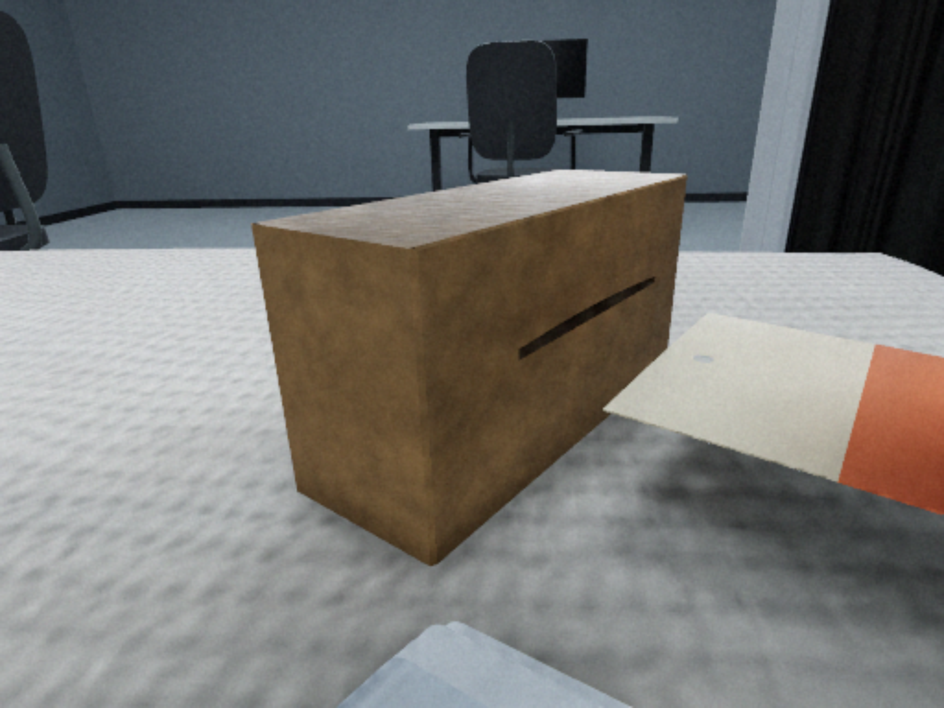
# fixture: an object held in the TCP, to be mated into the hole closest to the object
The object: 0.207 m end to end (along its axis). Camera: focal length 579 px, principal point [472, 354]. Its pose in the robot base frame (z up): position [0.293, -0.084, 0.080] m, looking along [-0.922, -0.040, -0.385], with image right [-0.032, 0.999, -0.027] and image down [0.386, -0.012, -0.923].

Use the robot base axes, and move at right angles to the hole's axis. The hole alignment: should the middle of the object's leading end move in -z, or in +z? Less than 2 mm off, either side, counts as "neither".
+z

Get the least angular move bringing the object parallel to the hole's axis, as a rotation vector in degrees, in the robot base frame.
[2, -1, -2]

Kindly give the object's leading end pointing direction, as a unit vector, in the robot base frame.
[-0.57, -0.82, 0.03]

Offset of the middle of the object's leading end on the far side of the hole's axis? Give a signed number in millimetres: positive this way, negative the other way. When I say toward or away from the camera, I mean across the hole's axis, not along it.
3.1

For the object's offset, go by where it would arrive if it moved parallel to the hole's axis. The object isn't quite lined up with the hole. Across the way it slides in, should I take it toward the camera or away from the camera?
toward

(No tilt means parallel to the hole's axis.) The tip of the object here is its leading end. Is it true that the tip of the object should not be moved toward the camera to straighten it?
Yes

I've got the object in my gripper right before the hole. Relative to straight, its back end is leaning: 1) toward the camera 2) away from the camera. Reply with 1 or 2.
2
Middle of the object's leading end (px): [665, 351]
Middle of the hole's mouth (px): [599, 308]
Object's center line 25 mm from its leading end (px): [782, 380]
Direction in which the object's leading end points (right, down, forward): [-0.80, -0.24, 0.55]
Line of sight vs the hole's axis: 65°
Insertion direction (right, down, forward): [-0.78, -0.22, 0.58]
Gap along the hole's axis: 17.3 mm
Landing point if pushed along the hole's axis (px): [597, 336]
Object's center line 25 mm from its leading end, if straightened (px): [782, 378]
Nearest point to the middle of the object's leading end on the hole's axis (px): [668, 321]
